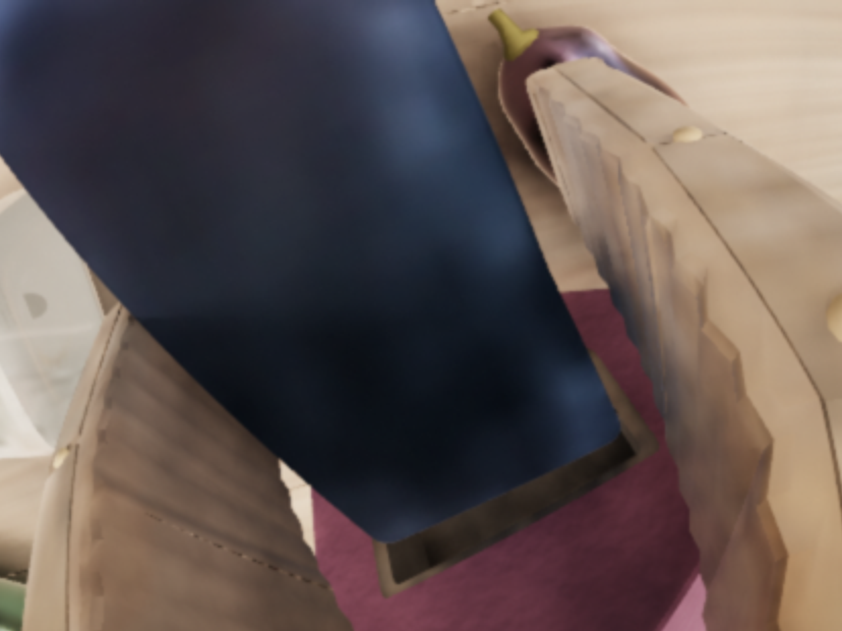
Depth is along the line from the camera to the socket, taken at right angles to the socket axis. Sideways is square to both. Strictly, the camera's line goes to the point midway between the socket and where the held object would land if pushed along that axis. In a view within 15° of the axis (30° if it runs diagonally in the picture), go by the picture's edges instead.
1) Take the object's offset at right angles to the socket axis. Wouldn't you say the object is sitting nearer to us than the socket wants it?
No

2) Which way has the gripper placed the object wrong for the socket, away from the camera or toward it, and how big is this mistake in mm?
Away from the camera, 2 mm.

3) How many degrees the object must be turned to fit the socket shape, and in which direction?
2.3° counterclockwise

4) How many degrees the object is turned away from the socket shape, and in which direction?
2.3° clockwise

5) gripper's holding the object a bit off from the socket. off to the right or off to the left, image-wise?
to the right

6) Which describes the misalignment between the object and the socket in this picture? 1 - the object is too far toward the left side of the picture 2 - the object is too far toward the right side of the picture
2

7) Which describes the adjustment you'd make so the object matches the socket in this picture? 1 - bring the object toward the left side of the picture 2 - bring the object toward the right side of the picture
1

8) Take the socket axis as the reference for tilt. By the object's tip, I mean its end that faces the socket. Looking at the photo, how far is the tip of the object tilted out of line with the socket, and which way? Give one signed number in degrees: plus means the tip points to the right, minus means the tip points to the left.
-4.2°

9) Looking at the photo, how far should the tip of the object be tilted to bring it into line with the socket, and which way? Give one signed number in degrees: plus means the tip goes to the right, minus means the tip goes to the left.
4.2°

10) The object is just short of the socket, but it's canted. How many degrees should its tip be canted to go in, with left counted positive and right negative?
-4.2°
